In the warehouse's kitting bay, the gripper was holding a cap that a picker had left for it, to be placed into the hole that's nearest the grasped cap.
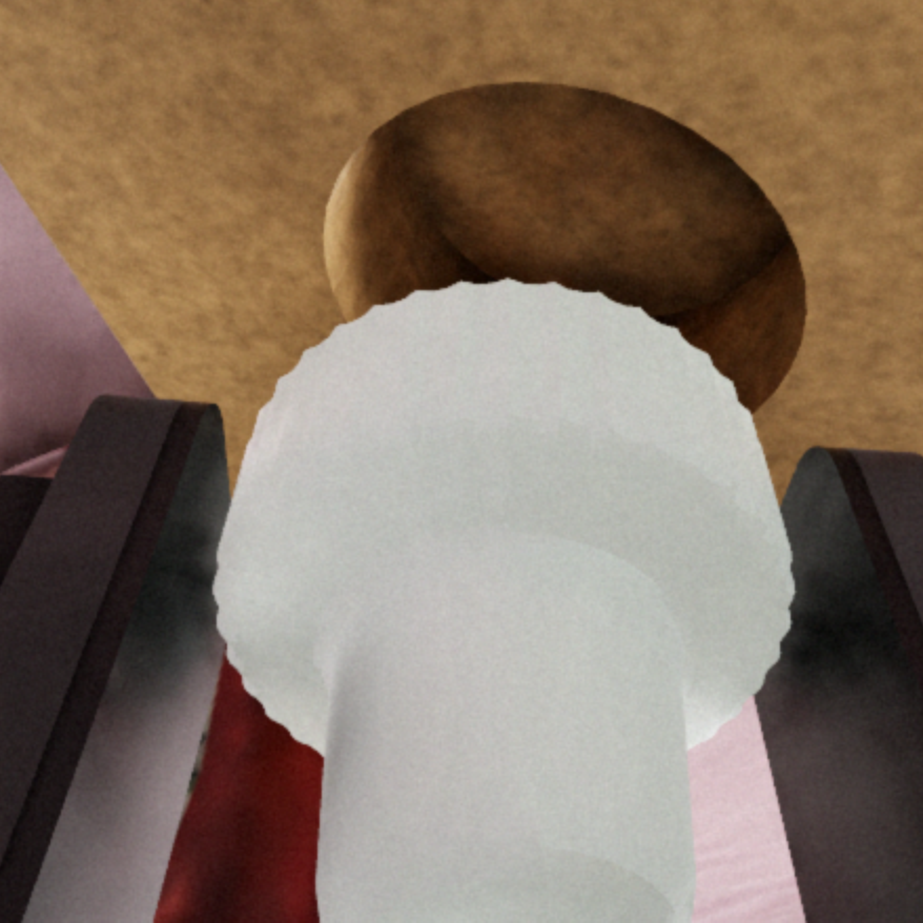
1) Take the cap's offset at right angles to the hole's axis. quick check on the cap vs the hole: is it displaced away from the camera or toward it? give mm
away from the camera, 5 mm
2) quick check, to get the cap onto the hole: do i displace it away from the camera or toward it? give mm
toward the camera, 5 mm
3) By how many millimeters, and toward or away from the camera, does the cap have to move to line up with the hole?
5 mm toward the camera.
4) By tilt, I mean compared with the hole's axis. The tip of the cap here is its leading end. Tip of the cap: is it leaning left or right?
Left.
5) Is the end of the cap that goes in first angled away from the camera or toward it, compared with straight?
away
